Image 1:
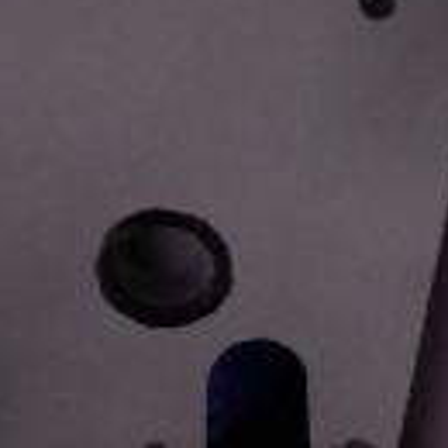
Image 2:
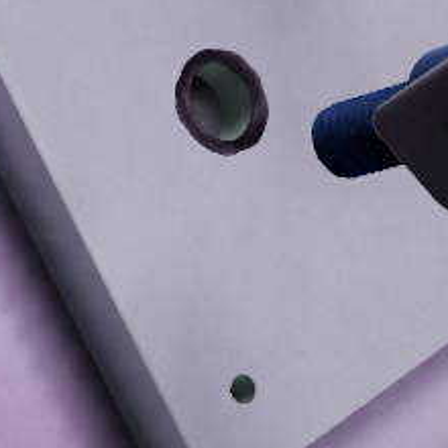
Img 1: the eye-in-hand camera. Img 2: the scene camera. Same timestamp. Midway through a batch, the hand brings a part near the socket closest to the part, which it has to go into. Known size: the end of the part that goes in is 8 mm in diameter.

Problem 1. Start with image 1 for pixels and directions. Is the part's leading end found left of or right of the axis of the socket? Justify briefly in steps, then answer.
Leading end at (257, 378), socket at (164, 269)
Gap along the axis ≈ 24.5 mm
Pushed straight in, it lands at (253, 215)
Its miss has a component of 88.7 px right
Scale that way ≈ 10.89 px/mm
Offset = 88.7 / 10.89 = 8.1 mm
Final answer: right
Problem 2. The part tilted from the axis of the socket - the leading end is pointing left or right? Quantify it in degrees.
right, 1 degree
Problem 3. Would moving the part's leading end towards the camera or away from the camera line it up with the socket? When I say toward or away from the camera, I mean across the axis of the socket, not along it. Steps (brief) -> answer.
Image 1: leading end at (257, 378), socket at (164, 269)
Image 2: leading end at (341, 141), socket at (222, 101)
Let g be the gap along the axis, d the offset away from image 1's camera, and s the offset to the right in image 1
s ≈ 8.1 mm
In image 1 it looks 8.1 mm out along the axis: 0.54 g + 0.84 d - 0.03 s = 8.1
In image 2 it looks 10.3 mm out along the axis: 0.62 g - 0.22 d - 0.75 s = 10.3
Solving: g = 24.4 mm, d = -5.7 mm
Final answer: away
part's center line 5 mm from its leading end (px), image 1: (257, 417)
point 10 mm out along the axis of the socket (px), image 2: (276, 84)
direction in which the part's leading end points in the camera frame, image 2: [-0.74, 0.15, 0.65]
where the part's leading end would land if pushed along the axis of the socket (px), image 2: (203, 180)
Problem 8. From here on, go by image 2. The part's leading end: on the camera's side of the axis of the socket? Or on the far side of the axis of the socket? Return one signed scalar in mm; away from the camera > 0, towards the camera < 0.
-6.0
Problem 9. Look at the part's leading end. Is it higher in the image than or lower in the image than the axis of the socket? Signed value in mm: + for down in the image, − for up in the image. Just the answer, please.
7.9
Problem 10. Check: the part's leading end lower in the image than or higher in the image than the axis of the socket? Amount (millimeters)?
lower, 7.9 mm
